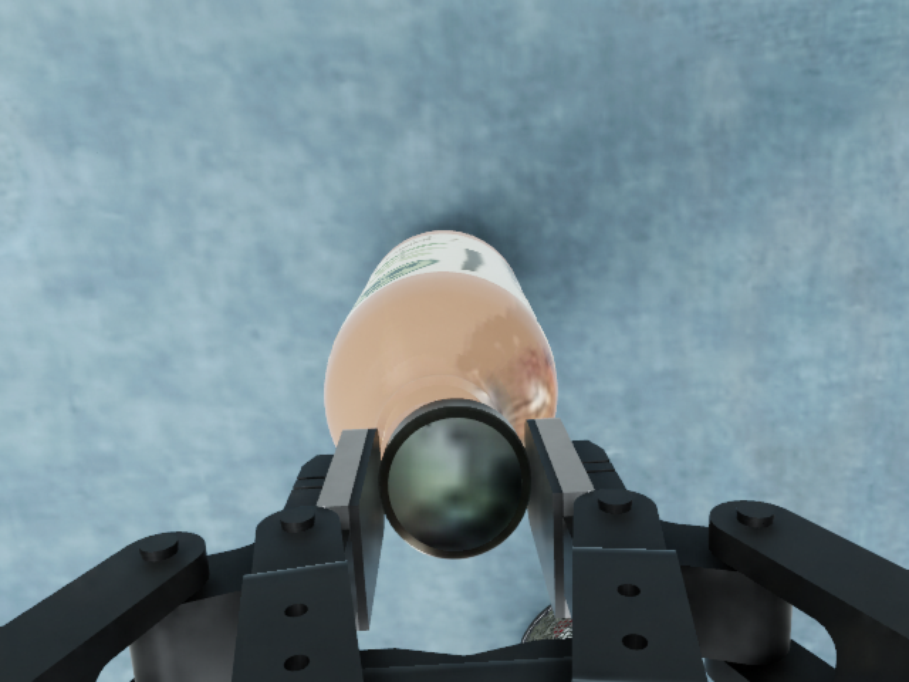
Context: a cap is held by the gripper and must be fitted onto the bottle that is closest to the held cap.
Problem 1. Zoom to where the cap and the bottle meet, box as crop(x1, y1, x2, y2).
crop(310, 300, 560, 550)
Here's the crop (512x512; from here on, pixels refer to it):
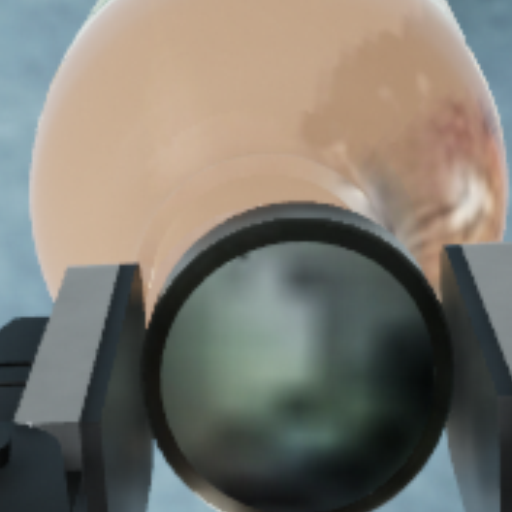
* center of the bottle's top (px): (266, 322)
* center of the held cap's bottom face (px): (295, 345)
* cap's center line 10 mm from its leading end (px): (295, 366)
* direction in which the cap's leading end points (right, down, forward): [0.01, -0.04, 1.00]
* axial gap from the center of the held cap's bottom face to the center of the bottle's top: 8 mm
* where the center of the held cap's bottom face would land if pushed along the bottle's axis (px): (295, 316)
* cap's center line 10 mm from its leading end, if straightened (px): (296, 385)
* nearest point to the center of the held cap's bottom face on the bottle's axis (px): (265, 351)
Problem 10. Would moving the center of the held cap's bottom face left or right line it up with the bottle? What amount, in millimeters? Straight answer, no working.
left, 3 mm
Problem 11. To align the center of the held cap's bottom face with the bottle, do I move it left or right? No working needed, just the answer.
left
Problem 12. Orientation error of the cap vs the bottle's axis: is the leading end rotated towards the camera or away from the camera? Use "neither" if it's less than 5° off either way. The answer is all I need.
away
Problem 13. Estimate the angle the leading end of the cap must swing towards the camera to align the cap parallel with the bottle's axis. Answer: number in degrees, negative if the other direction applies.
11
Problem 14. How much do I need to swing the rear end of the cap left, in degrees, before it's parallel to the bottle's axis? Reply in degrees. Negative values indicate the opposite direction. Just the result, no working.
-1
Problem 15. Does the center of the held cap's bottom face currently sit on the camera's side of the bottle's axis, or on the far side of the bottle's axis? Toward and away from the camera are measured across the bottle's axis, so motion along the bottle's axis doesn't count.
camera's side
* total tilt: 11°
